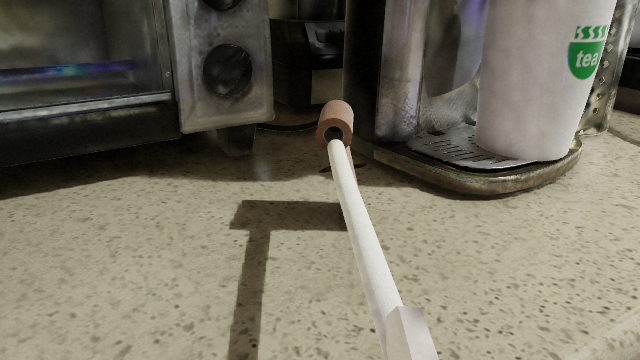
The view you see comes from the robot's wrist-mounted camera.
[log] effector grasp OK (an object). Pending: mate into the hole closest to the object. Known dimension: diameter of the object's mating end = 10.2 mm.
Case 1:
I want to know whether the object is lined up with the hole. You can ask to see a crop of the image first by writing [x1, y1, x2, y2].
[290, 90, 390, 190]
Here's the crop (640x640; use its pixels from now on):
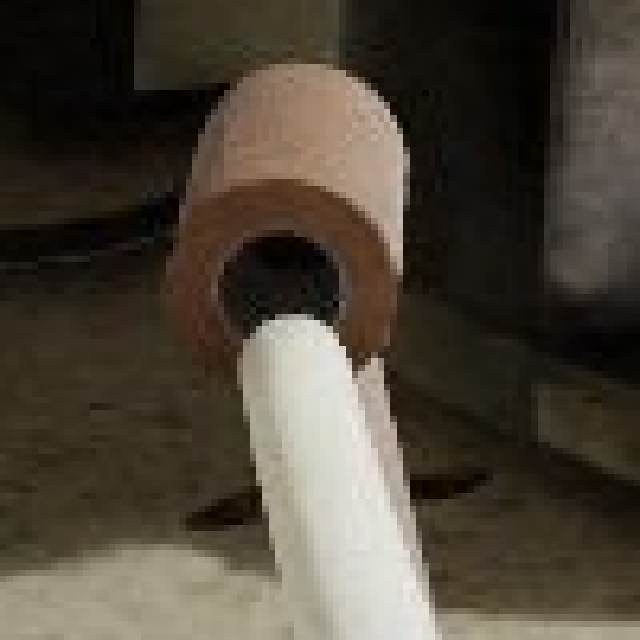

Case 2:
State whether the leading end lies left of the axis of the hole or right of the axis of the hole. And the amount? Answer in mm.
right, 2.1 mm

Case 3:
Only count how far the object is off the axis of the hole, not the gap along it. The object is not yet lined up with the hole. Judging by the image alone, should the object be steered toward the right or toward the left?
Toward the left

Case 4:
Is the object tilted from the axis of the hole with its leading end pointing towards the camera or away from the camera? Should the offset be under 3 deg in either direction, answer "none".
none

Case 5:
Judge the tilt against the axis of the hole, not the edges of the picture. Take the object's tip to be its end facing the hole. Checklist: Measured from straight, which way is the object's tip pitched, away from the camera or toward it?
The tip is pitched 2° away from the camera.

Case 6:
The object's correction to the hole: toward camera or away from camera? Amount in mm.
Toward camera, 6.5 mm.

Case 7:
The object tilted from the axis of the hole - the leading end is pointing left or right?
left

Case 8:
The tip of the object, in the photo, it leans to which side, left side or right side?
left

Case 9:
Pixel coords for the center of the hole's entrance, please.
[280, 291]

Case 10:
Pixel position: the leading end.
[292, 361]

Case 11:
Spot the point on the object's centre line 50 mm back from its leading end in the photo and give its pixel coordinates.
[327, 564]

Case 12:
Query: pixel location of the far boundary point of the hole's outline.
[271, 349]

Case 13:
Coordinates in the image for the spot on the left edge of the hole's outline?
[218, 281]

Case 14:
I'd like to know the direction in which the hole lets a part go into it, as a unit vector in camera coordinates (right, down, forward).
[0.08, -0.40, 0.91]

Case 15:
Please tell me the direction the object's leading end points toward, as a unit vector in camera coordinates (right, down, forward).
[-0.03, -0.38, 0.92]

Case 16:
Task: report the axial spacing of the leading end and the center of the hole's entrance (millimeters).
0.3 mm

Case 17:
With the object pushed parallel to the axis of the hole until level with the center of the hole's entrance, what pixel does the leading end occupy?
[292, 360]

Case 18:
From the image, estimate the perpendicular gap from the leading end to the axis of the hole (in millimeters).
6.8 mm
